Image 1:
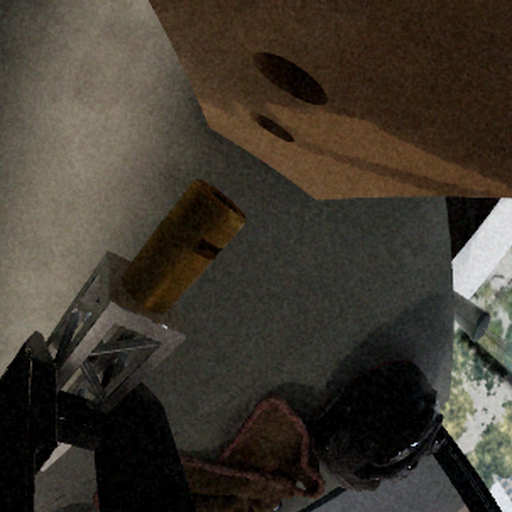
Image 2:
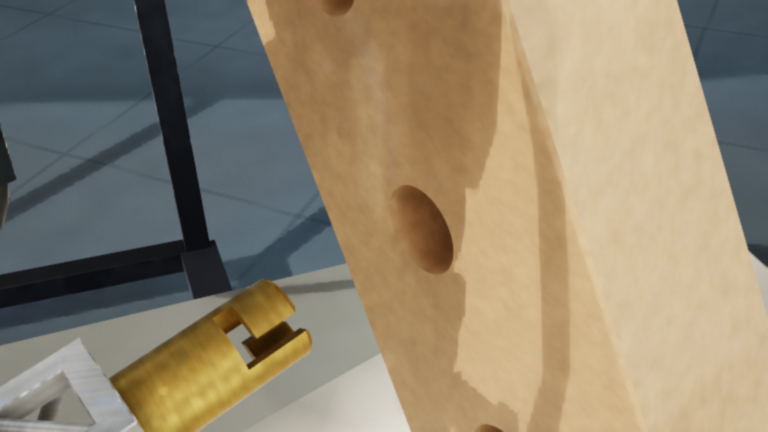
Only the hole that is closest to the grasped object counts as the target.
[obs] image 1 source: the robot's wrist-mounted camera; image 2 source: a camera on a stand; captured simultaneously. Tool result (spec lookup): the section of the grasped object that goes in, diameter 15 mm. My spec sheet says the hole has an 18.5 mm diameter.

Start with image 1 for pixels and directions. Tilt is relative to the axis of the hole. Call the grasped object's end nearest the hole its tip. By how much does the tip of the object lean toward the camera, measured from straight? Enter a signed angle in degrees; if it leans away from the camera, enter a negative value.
8°

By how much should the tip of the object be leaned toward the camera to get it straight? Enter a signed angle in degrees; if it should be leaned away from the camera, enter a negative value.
-8°

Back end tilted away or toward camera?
away

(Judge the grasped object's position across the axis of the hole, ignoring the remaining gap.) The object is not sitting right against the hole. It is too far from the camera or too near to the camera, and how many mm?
Too far from the camera, by 1.8 mm.

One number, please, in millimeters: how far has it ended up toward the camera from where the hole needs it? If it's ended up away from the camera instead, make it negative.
-1.8 mm

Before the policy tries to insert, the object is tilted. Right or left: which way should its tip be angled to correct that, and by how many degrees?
Left, 6 degrees

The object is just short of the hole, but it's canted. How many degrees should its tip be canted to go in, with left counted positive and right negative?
+6°

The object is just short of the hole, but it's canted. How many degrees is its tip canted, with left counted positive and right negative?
-6°

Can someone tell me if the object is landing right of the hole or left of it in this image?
It's landing right of it.
